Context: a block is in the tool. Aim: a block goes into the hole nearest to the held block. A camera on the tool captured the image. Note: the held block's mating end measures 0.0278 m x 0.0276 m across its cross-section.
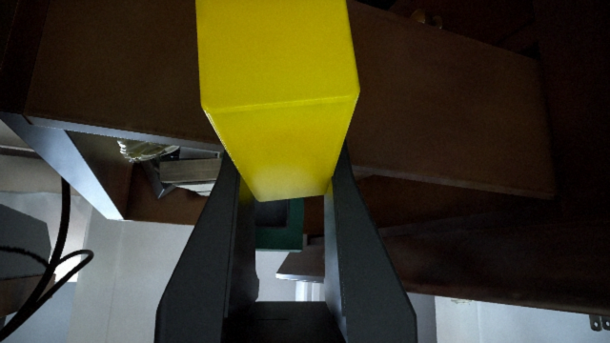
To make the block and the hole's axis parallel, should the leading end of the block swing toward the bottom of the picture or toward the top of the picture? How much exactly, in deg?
0.3° up

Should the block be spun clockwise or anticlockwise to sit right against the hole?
clockwise

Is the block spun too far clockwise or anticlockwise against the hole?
anticlockwise

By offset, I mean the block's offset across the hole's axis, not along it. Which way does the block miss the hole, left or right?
right

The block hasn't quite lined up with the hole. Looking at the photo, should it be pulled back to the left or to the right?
It should be pulled back to the left.

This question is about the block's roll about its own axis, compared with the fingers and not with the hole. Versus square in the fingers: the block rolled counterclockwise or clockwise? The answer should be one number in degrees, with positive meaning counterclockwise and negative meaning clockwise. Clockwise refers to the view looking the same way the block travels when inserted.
+6.7

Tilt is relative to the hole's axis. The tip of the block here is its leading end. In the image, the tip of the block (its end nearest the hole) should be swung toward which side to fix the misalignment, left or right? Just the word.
left

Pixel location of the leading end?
(288, 163)

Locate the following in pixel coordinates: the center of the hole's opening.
(263, 202)

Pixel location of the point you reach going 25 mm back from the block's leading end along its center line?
(286, 142)

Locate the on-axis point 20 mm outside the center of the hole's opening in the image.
(262, 196)

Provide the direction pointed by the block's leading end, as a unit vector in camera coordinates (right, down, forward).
[-0.02, 0.25, 0.97]

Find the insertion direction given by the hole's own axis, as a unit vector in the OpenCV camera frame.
[-0.08, 0.24, 0.97]

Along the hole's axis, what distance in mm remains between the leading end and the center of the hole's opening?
Unclear from nearly end-on: about 68 to 92 mm. A look from the side would settle it.

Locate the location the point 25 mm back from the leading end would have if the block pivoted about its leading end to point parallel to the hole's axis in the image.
(290, 143)

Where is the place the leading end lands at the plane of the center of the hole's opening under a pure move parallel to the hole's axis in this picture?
(283, 201)
